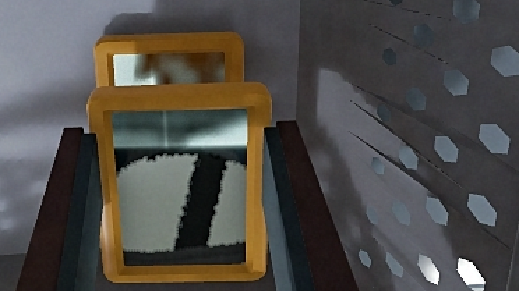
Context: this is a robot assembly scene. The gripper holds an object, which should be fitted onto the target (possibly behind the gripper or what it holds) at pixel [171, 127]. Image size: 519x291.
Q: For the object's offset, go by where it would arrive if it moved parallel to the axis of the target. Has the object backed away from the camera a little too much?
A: Yes
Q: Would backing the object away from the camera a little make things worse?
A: Yes
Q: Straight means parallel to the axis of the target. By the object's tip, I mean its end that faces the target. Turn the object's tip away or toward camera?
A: away
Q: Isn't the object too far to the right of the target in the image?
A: Yes
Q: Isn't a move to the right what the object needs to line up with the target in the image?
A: No
